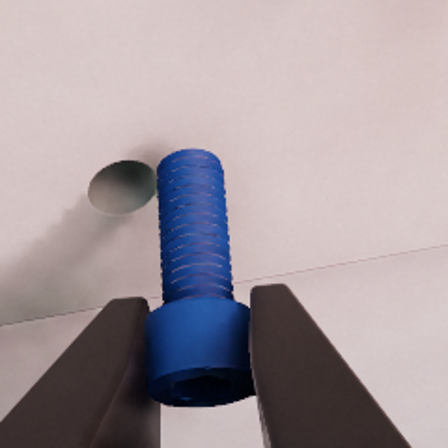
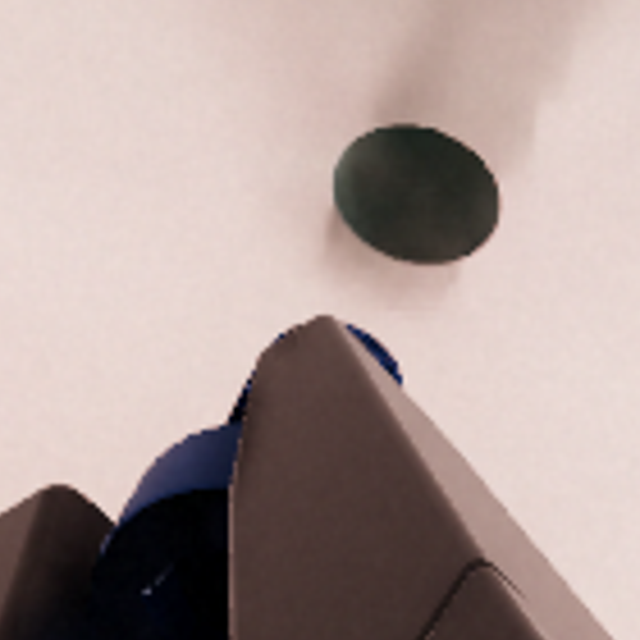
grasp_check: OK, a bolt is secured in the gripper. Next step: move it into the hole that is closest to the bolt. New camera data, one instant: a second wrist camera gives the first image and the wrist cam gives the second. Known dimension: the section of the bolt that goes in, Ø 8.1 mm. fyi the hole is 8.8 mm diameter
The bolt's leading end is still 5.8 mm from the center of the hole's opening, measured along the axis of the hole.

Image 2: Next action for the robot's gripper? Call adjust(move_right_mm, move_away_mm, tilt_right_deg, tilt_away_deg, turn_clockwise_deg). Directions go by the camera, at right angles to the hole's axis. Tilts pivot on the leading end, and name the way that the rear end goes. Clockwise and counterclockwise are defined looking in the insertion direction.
adjust(0.7, -9.8, 1, 19, 0)
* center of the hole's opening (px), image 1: x=123, y=189
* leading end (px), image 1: x=190, y=168
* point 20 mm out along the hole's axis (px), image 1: x=163, y=302
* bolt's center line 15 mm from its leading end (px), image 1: x=197, y=278
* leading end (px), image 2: x=329, y=386
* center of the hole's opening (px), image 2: x=415, y=196
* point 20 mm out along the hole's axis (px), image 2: x=323, y=437
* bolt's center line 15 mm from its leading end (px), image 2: x=280, y=497
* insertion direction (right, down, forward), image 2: [0.23, -0.41, 0.88]
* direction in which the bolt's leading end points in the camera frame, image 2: [0.15, -0.10, 0.98]
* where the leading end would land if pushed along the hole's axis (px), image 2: x=355, y=320
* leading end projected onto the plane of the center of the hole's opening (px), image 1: x=177, y=139
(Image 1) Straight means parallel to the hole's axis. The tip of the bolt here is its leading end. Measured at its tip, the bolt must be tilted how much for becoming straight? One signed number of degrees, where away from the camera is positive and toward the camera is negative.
+11°
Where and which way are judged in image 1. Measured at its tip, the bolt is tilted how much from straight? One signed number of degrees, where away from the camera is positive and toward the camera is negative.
-11°
